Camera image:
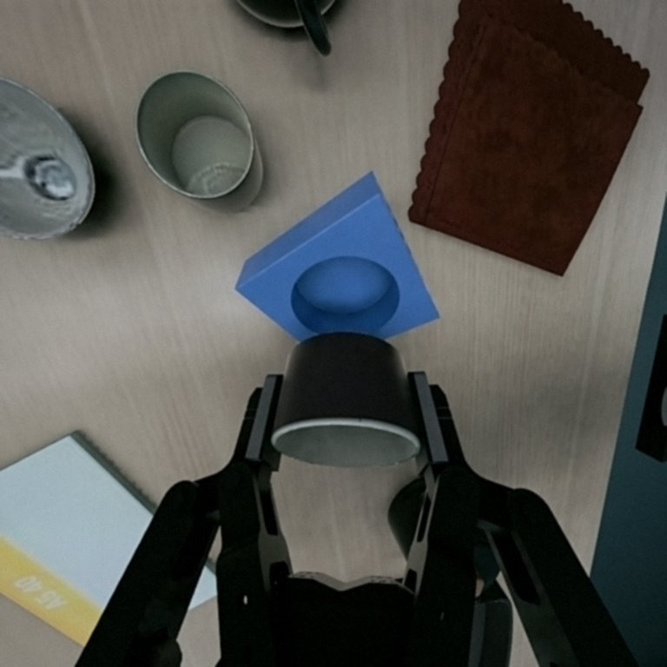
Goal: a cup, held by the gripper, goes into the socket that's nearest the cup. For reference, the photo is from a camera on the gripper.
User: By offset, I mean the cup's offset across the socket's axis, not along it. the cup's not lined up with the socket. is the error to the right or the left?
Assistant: to the left
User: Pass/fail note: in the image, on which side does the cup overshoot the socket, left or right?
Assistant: Left
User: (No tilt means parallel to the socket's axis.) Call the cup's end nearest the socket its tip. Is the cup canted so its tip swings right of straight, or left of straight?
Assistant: Right
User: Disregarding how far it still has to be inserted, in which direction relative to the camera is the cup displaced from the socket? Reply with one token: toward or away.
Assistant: away
